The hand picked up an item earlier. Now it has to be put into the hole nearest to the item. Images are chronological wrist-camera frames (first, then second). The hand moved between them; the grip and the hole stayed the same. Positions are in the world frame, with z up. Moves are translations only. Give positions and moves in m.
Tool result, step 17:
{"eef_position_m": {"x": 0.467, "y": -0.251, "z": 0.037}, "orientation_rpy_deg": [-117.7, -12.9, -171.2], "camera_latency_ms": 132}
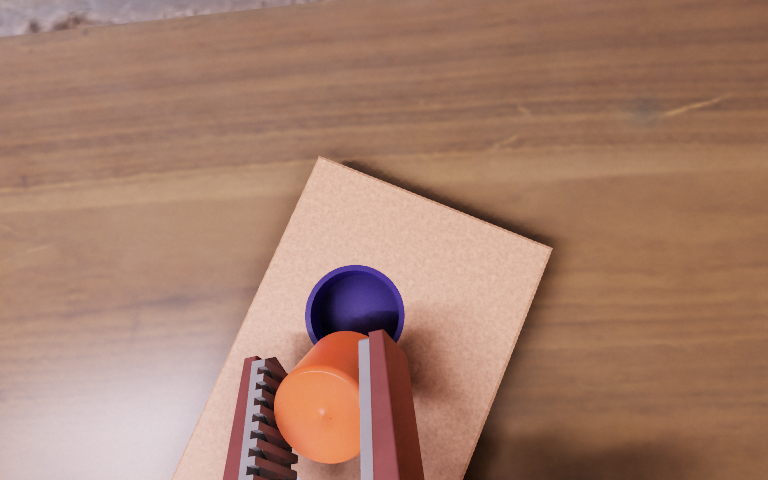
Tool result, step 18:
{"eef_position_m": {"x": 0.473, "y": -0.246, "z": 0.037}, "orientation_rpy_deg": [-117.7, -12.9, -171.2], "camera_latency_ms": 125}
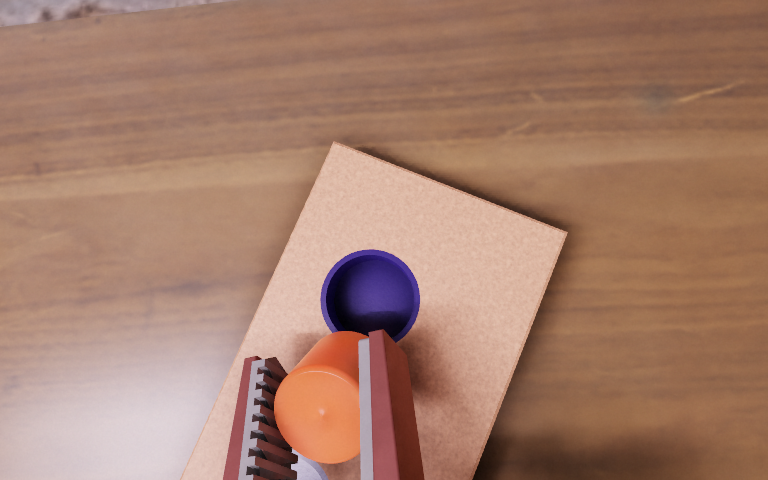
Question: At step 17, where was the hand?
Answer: {"x": 0.467, "y": -0.251, "z": 0.037}
